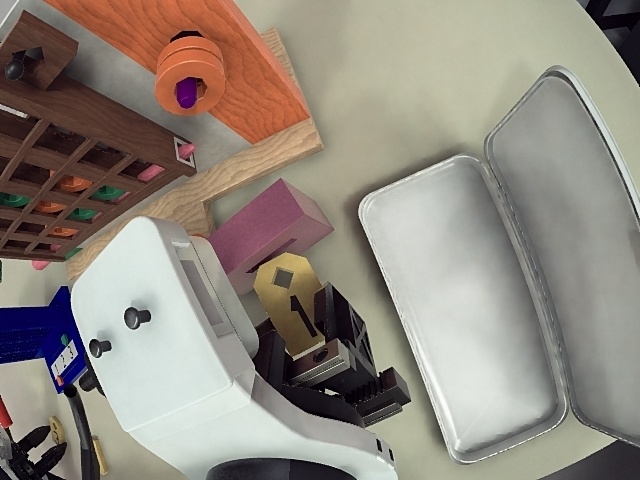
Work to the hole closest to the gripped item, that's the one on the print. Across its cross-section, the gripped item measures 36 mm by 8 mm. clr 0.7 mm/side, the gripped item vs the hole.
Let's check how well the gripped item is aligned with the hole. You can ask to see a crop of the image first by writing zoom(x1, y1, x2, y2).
zoom(230, 200, 390, 360)
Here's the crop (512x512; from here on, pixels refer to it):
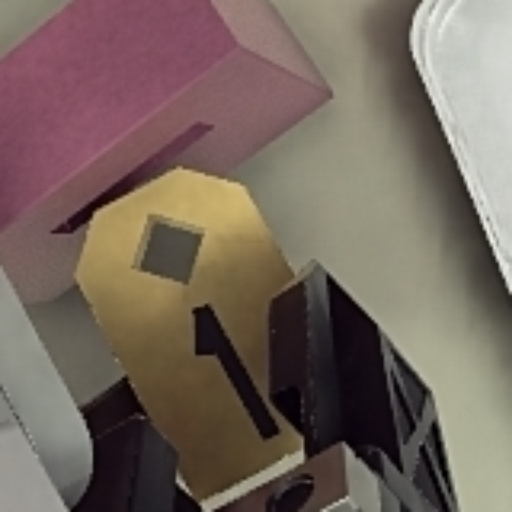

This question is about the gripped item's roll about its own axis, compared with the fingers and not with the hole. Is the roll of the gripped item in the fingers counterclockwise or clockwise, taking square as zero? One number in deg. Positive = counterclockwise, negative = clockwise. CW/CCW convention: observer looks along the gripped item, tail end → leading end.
-20

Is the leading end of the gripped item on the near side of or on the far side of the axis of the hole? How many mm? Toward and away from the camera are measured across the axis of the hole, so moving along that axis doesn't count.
Can't tell exactly from this view: probably between 4.0 mm to the near side and 5.0 mm to the far side. A closer look or another angle would help.

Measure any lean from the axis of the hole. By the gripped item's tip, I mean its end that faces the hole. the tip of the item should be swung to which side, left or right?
left

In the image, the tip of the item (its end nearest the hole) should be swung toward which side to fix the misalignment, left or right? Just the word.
left

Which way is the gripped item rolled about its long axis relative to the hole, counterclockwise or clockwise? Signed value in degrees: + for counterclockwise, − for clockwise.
-20
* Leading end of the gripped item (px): (139, 193)
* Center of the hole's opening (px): (131, 180)
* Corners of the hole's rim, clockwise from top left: (48, 233), (197, 121), (215, 126), (71, 233)
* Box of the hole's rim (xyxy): [48, 121, 215, 233]
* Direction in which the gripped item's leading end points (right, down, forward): [-0.49, -0.84, 0.25]
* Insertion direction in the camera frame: [-0.53, -0.81, 0.24]
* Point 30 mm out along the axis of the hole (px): (212, 313)
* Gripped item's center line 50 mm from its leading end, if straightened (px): (277, 418)
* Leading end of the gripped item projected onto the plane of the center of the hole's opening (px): (131, 180)
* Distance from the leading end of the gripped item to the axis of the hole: 0.2 mm
